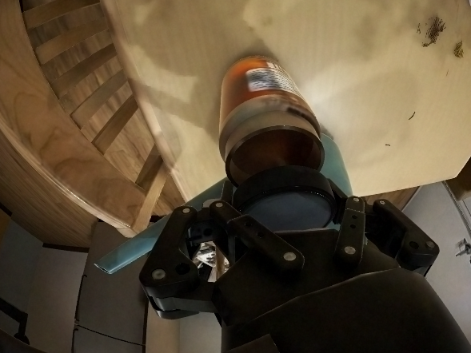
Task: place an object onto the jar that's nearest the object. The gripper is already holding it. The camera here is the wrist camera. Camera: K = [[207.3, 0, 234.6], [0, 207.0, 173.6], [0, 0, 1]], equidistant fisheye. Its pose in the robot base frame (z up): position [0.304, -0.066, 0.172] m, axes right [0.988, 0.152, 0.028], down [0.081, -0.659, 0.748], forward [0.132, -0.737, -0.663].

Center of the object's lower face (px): (282, 202)
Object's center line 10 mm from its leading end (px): (284, 213)
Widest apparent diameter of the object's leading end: 100 px
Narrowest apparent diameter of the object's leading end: 61 px
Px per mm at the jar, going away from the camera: 1.0
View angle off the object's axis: 54 degrees
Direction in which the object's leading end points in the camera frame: [0.00, -0.70, 0.71]
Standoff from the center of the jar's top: 8.3 mm
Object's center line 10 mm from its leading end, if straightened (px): (284, 214)
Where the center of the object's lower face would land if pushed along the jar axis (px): (280, 193)
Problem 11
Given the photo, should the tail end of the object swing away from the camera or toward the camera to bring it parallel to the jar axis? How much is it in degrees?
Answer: 4 degrees away
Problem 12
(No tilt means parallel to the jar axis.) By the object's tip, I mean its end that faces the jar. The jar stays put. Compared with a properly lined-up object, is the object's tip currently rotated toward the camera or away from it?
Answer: The tip is rotated 4° away from the camera.
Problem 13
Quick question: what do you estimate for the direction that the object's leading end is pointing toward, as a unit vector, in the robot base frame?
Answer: [0.04, -0.06, -1.00]
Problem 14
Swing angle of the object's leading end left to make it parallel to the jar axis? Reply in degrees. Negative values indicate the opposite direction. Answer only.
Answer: 0
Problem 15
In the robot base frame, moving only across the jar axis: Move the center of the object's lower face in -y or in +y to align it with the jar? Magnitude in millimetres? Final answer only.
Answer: 27.3 mm +y
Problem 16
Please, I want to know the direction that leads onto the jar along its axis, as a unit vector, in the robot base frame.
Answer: [0.00, 0.00, -1.00]
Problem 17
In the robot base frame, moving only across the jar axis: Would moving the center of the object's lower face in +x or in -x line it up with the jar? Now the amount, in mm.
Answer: 12.0 mm -x
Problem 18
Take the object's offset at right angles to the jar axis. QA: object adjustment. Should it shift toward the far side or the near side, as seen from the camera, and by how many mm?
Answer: Near side, 29.8 mm
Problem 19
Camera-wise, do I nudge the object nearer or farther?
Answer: nearer
